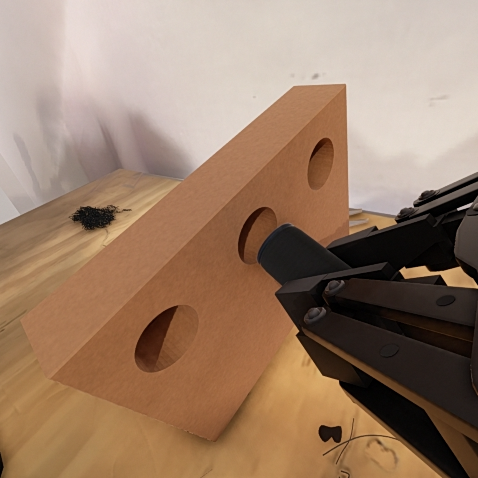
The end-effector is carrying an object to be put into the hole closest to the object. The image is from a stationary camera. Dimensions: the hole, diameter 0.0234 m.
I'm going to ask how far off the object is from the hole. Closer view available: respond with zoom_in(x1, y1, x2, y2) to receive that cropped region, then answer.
zoom_in(210, 190, 320, 300)
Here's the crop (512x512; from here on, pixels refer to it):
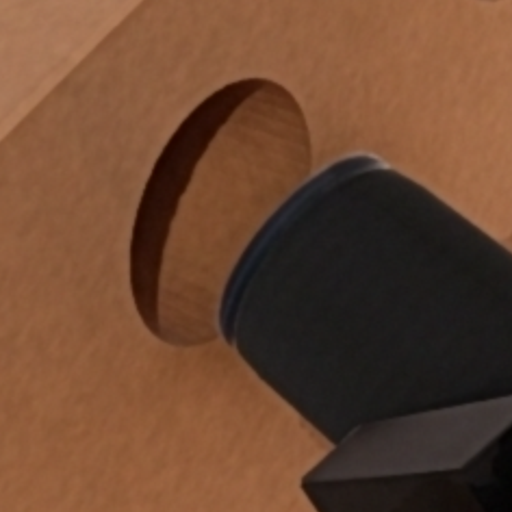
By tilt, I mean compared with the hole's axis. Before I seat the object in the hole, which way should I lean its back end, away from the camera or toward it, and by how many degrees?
Toward the camera, by 9.3 degrees.
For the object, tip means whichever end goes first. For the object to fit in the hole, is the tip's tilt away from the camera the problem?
No
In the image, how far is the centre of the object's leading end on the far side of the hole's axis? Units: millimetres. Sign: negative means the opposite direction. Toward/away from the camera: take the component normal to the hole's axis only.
3
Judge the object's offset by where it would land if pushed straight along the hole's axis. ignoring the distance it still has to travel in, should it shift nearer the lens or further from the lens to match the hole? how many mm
nearer the lens, 3 mm
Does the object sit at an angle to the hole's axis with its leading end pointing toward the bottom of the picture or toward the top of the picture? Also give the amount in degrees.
up, 16.5°
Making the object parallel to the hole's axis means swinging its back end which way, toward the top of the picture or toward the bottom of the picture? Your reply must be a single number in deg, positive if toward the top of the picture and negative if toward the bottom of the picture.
16.5
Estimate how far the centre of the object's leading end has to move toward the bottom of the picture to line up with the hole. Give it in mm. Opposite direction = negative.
0
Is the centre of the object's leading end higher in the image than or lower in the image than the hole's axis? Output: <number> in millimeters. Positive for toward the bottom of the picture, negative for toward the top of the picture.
0
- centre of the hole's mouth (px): [226, 215]
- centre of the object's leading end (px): [299, 249]
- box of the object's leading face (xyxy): [214, 150, 380, 341]
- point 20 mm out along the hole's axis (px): [437, 300]
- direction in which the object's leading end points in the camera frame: [-0.67, -0.59, 0.45]
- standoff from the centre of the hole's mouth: 6 mm
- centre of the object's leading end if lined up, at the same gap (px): [282, 238]
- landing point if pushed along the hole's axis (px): [244, 226]
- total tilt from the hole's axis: 18.8°
